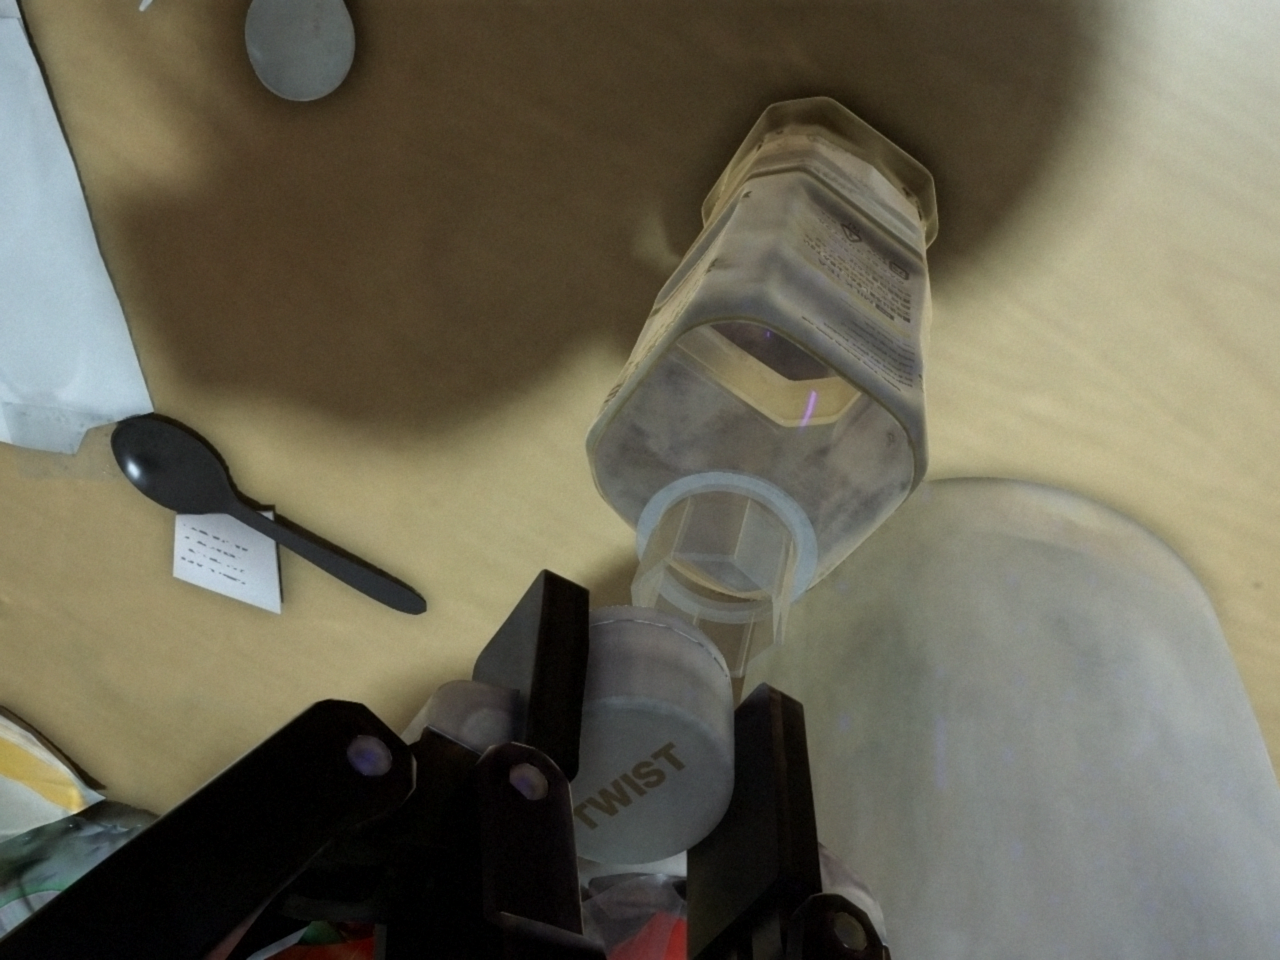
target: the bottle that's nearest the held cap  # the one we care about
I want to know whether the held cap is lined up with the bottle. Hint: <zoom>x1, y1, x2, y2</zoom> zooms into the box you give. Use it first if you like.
<zoom>470, 500, 900, 930</zoom>
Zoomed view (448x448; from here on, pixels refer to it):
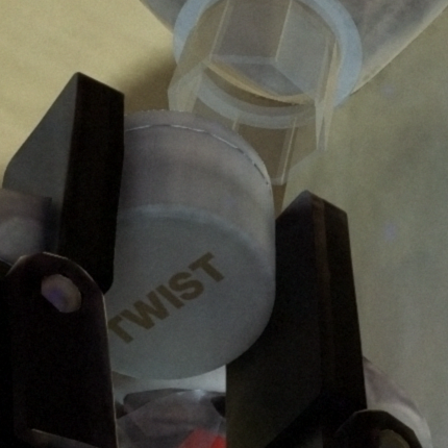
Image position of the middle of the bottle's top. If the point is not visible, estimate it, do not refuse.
(246, 121)
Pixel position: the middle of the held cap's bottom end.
(162, 201)
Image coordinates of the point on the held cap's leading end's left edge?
(53, 181)
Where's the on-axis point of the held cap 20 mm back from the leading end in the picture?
(164, 294)
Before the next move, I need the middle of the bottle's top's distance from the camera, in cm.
21.1 cm
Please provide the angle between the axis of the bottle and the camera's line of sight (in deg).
38°
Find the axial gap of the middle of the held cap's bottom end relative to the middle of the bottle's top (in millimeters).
22.6 mm
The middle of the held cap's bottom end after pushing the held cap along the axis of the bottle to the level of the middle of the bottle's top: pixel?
(192, 111)
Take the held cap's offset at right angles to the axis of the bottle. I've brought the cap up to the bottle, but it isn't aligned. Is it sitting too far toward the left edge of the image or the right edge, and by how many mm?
The left edge, 8.6 mm
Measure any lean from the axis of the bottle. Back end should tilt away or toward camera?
away
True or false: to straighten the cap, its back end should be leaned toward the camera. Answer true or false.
false
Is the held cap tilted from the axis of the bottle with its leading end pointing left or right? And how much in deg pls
left, 12°
